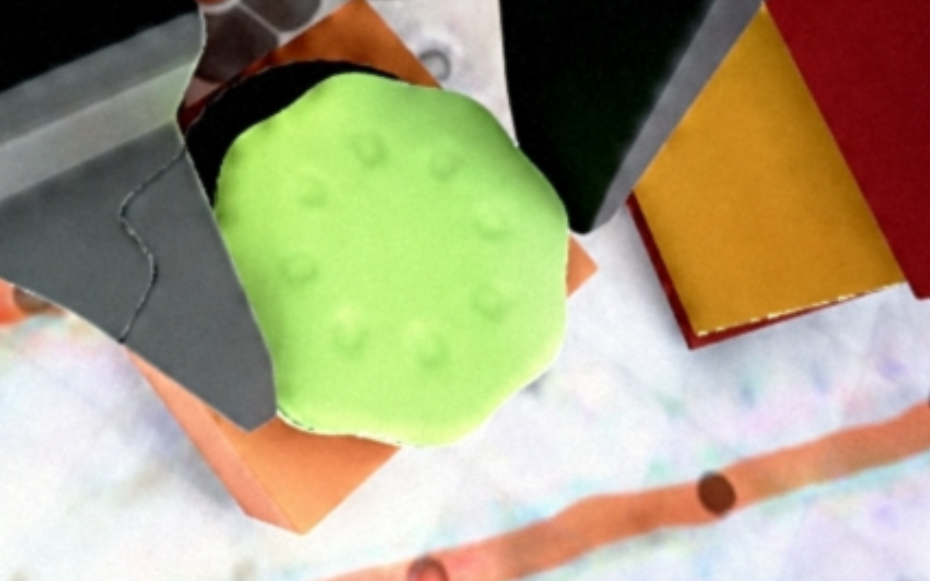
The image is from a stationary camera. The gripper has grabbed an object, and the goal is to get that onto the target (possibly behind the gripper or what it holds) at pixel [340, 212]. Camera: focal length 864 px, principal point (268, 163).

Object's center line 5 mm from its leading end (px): (387, 252)
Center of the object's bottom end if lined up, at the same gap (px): (344, 207)
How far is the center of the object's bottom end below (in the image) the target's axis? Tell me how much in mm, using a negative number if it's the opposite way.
7.0
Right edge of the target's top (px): (507, 219)
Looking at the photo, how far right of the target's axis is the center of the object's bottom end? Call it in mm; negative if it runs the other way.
4.0
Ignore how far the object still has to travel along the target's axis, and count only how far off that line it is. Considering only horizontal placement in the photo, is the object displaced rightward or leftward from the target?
It's displaced rightward.
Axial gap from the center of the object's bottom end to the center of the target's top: 2.3 mm
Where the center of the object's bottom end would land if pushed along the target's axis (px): (372, 265)
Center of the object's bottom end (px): (376, 261)
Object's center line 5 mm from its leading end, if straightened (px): (387, 252)
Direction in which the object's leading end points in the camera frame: [-0.16, 0.32, 0.94]
